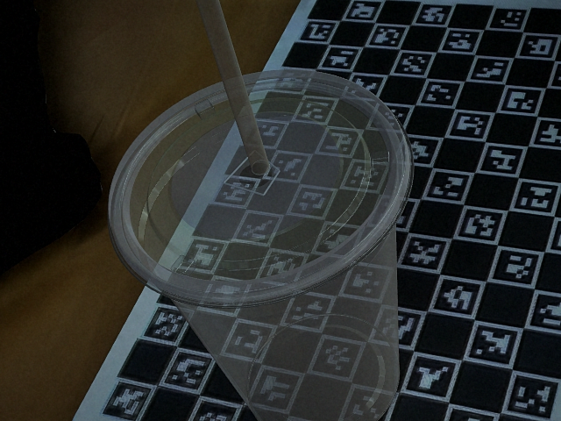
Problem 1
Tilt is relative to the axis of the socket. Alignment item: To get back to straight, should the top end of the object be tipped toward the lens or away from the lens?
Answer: The top end should be tipped 7.3° away from the lens.
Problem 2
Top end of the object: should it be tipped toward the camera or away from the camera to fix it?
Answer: away
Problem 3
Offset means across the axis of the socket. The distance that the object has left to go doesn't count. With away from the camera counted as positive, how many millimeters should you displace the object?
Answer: 3 mm
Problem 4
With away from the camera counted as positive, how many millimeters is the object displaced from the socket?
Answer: -3 mm
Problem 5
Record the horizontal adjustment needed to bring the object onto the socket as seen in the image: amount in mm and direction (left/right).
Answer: 3 mm left
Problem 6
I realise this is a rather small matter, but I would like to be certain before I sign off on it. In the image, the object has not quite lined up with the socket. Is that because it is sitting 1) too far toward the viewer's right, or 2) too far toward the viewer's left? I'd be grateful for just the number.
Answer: 1
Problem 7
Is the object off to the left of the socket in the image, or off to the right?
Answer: It's off to the right.
